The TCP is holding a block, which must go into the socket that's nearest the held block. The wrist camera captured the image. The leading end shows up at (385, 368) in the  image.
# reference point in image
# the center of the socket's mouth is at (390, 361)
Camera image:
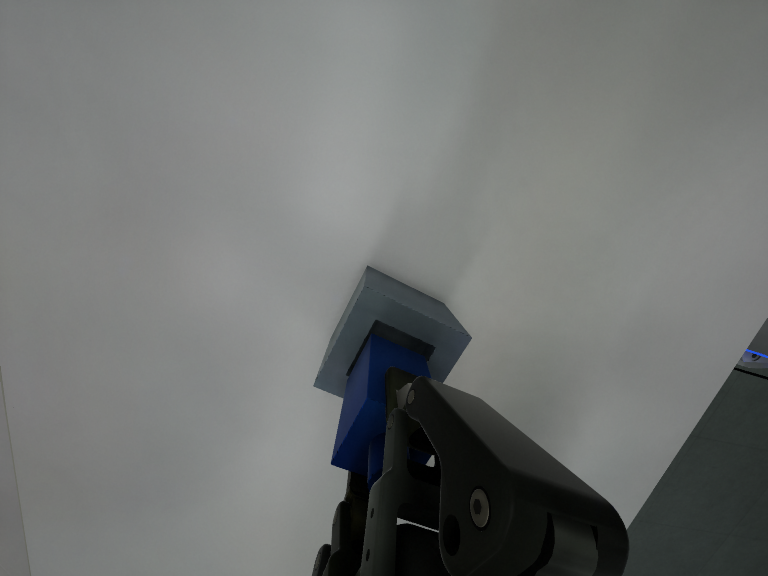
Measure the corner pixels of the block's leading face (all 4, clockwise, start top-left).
(371, 332), (425, 356), (398, 401), (346, 380)
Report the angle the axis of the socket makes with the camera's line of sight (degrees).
31
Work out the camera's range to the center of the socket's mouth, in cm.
20.3 cm
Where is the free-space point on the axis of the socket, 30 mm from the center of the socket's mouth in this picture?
(393, 386)
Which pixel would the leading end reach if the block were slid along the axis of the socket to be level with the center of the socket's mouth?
(385, 368)
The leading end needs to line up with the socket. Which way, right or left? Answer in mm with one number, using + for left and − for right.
-4
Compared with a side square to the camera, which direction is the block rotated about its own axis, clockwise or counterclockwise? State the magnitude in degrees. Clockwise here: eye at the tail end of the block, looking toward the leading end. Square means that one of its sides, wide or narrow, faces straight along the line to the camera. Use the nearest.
28 degrees clockwise
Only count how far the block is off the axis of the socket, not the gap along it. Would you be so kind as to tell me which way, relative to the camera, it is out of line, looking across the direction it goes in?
Away from the camera
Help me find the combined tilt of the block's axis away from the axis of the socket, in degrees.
1
